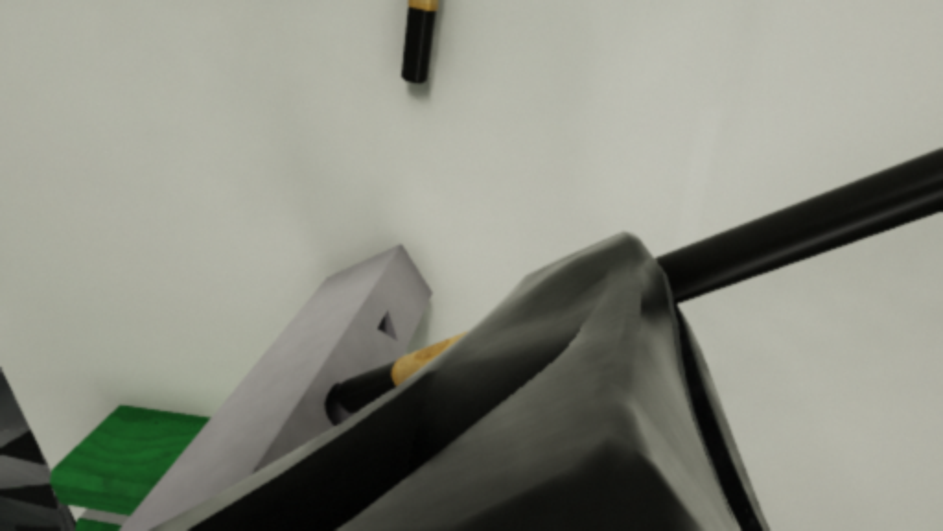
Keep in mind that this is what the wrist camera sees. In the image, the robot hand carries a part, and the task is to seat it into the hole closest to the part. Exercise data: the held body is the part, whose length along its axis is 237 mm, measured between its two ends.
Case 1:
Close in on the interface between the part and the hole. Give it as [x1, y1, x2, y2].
[290, 300, 480, 490]
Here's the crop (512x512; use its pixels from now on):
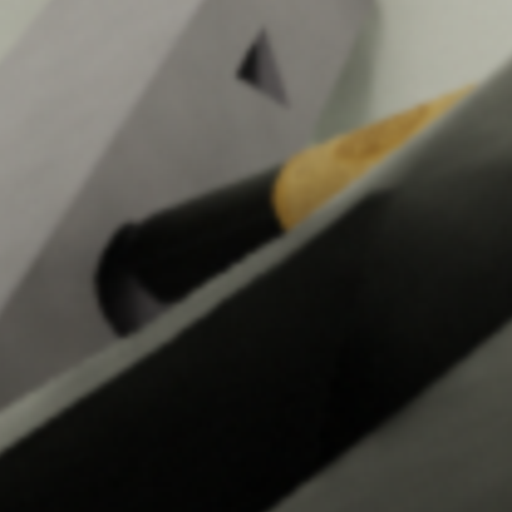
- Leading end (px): (157, 260)
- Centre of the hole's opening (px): (143, 291)
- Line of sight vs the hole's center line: 52°
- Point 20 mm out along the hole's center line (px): (349, 221)
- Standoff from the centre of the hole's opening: 1.7 mm
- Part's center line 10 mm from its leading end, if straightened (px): (257, 225)
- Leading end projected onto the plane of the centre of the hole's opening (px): (141, 266)

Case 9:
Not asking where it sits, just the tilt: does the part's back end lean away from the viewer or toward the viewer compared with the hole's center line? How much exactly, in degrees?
10° toward

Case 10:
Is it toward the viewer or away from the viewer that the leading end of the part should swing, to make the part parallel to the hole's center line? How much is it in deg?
10° toward

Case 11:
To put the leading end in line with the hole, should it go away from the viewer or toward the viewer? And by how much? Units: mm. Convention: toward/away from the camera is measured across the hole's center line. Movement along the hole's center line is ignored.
0.6 mm toward
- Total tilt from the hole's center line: 10°
